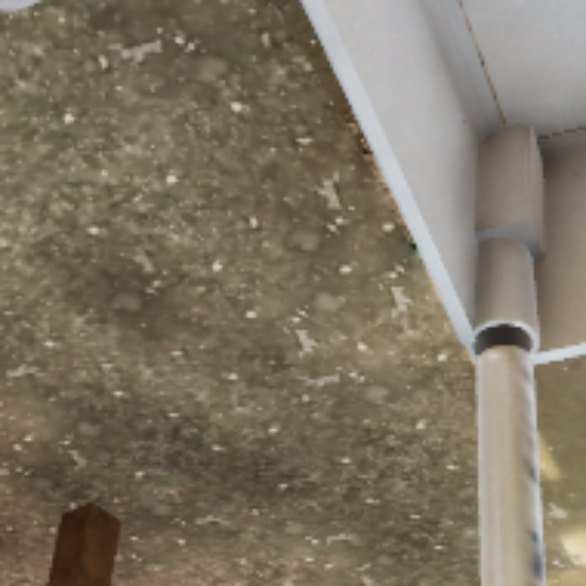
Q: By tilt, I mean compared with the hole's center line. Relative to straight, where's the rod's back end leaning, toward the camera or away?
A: It's leaning away from the camera.
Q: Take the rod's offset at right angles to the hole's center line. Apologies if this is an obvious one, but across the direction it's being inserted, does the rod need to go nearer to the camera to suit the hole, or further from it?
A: nearer
